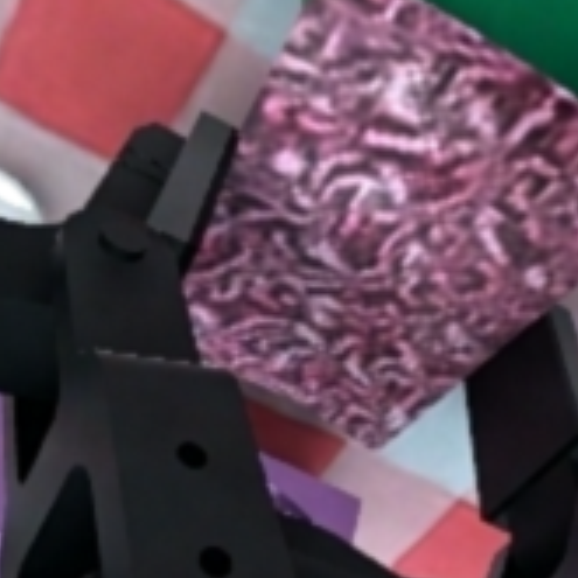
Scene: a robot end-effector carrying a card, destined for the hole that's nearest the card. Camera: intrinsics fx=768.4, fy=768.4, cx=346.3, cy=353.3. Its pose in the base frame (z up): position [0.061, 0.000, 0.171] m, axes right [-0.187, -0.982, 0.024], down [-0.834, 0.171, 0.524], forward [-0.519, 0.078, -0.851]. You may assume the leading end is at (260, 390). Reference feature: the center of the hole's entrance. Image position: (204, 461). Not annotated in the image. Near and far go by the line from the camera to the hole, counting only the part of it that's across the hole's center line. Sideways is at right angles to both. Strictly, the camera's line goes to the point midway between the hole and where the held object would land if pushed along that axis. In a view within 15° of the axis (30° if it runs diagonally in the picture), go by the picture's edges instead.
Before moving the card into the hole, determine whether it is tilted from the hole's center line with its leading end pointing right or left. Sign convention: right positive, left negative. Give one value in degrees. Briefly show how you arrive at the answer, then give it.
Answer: Leading end at (260, 390)
50 mm back along its center line: (382, 244)
If it were straight, that would be at (376, 239)
The difference has a component of 7.8 px right
At about 6.2 px/mm, that's 7.8 / 6.2 = 1.3 mm
Its back end leans asin(1.3 / 50) = 1° that way, so its leading end points left
So: -1
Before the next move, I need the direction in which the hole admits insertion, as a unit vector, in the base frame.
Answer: [-0.72, 0.59, -0.35]
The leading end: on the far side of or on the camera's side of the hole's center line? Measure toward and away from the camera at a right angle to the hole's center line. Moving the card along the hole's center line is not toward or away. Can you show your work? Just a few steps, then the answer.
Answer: Leading end at (260, 390), hole at (204, 461)
Gap along the axis ≈ 29.3 mm
Pushed straight in, it lands at (213, 451)
Its miss has a component of 14.0 px away from the camera
Scale that way ≈ 3.72 px/mm
Offset = 14.0 / 3.72 = 3.8 mm
So: far side
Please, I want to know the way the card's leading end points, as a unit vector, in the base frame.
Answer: [-0.71, 0.61, -0.36]
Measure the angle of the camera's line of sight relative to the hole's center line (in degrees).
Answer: 31
